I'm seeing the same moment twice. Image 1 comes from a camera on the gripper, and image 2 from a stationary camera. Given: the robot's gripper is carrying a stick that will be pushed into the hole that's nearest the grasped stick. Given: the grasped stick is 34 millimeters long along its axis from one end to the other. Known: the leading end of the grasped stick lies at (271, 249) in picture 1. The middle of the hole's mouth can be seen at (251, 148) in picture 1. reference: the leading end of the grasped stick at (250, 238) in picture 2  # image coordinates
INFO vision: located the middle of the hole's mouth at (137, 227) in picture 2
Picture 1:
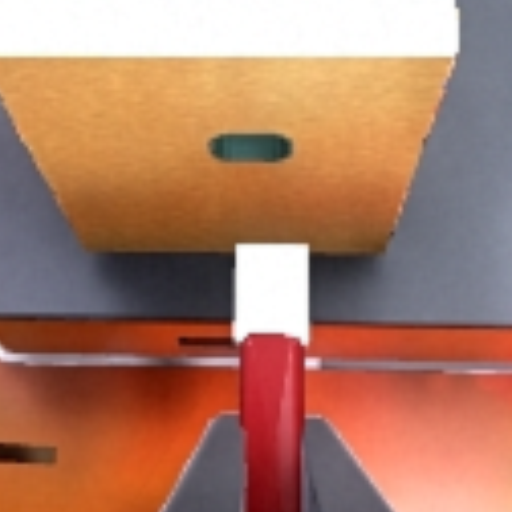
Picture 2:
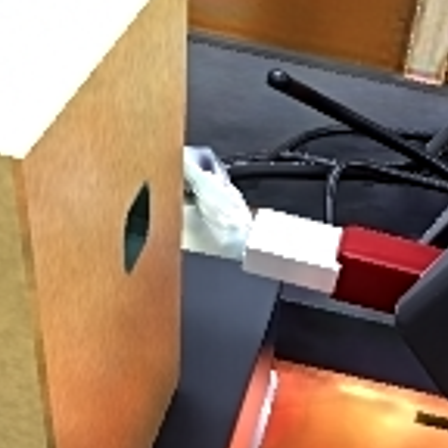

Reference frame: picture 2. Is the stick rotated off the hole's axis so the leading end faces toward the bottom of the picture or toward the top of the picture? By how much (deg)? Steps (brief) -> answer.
Leading end at (250, 238)
10 mm back along its center line: (337, 261)
If it were straight, that would be at (338, 256)
The difference has a component of 4.7 px toward the bottom of the picture
At about 9.04 px/mm, that's 4.7 / 9.04 = 0.5 mm
Its rear end leans asin(0.5 / 10) = 3° that way, so its leading end points toward the top of the picture
Answer: up, 3 degrees
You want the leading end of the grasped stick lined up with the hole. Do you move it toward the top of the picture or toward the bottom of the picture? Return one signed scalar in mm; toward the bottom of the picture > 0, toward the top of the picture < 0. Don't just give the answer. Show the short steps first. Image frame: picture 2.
Leading end at (250, 238), hole at (137, 227)
Gap along the axis ≈ 12.1 mm
Pushed straight in, it lands at (143, 216)
Its miss has a component of 12.0 px toward the top of the picture
Scale that way ≈ 9.16 px/mm
Offset = 12.0 / 9.16 = 1.3 mm
Answer: 1.3
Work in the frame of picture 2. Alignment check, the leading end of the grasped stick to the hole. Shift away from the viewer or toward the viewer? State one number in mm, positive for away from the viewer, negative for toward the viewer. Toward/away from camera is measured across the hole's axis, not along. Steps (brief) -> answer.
Picture 2: leading end at (250, 238), hole at (137, 227)
Picture 1: leading end at (271, 249), hole at (251, 148)
Let g be the gap along the axis, d the offset away from picture 2's camera, and s the offset downward in picture 2
s ≈ -1.3 mm
In picture 2 it looks 12.2 mm out along the axis: 0.97 g + 0.25 d = 12.2
In picture 1 it looks 2.4 mm across the axis (right is positive): 0.82 d - 0.57 s = 2.4
Solving: g = 12.1 mm, d = 2.0 mm
Answer: -2.0
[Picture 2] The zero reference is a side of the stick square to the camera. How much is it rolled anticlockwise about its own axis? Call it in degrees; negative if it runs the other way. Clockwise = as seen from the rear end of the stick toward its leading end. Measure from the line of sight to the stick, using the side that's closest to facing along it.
35
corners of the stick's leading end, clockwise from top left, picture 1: (235, 244), (308, 245), (306, 253), (235, 252)
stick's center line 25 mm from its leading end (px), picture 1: (271, 489)
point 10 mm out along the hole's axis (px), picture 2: (227, 245)
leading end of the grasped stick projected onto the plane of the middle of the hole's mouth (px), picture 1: (271, 148)
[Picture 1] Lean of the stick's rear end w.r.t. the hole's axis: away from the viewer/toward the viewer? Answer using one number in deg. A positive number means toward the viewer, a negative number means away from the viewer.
-4
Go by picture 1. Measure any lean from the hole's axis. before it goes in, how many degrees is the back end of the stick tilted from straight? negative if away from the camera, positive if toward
-4°
